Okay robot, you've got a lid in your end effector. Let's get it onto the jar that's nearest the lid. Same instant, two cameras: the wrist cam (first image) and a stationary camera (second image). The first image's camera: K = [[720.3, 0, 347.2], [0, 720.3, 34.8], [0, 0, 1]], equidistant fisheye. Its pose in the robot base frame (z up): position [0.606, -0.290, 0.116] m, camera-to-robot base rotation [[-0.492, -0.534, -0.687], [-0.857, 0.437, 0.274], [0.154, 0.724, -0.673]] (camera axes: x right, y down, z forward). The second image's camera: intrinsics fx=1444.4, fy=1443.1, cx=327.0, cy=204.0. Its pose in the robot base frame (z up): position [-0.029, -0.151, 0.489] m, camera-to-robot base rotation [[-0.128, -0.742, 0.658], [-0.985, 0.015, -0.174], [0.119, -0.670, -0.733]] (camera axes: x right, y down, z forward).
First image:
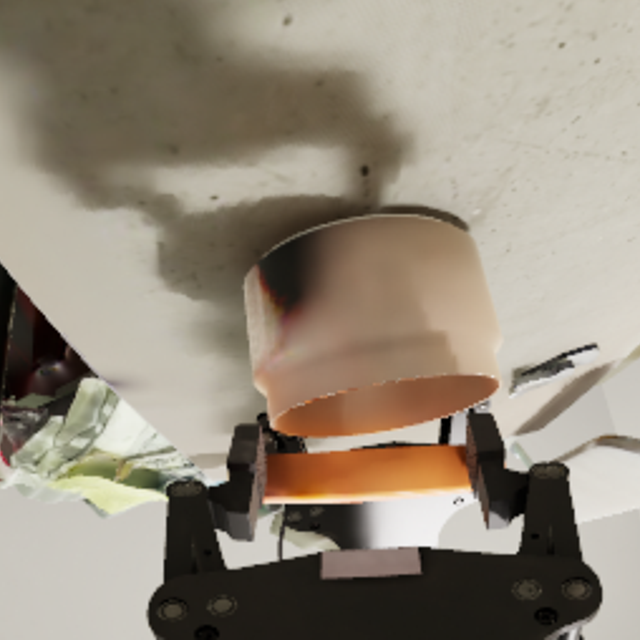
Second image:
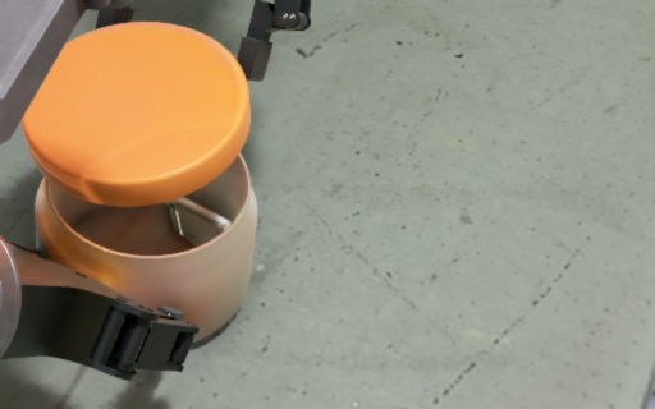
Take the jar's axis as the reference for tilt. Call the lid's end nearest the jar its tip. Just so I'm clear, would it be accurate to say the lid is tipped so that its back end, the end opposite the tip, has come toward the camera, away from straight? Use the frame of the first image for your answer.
No
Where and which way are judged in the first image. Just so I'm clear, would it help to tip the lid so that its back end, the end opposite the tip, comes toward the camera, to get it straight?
Yes
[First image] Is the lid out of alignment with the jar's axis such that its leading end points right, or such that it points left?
Right
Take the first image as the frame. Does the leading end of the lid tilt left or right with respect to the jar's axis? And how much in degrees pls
Right, 6 deg
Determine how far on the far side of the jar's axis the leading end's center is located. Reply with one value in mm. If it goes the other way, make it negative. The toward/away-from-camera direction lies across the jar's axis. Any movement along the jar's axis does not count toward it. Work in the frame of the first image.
-12
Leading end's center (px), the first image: (365, 459)
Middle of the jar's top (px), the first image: (387, 410)
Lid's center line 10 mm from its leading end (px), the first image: (367, 488)
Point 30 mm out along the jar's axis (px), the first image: (403, 489)
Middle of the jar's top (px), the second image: (148, 181)
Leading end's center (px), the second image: (138, 120)
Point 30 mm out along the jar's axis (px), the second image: (150, 128)
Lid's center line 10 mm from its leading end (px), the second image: (135, 103)
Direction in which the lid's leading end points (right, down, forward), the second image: [0.01, 0.64, 0.77]
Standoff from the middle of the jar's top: 19 mm
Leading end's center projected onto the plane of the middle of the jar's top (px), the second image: (137, 153)
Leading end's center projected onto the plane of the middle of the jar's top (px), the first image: (356, 407)
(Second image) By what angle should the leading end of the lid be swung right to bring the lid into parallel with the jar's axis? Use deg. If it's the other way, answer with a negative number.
-8
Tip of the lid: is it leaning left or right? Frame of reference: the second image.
Right.
